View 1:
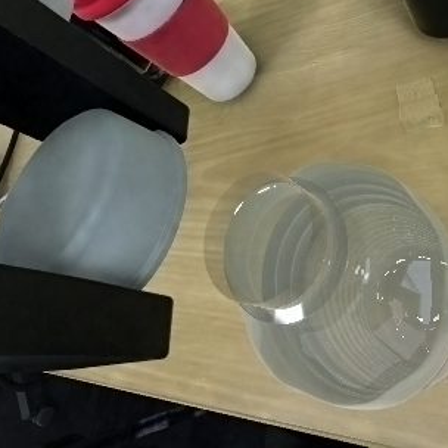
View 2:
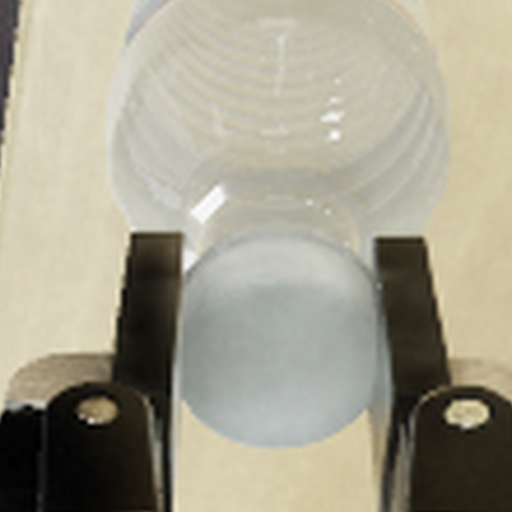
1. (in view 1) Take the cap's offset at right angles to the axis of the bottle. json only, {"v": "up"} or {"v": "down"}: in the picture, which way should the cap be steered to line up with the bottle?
{"v": "up"}
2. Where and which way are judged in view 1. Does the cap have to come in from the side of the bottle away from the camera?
Yes
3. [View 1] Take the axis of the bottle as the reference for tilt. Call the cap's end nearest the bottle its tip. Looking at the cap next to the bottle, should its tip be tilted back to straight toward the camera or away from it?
Its tip should be tilted back away from the camera.
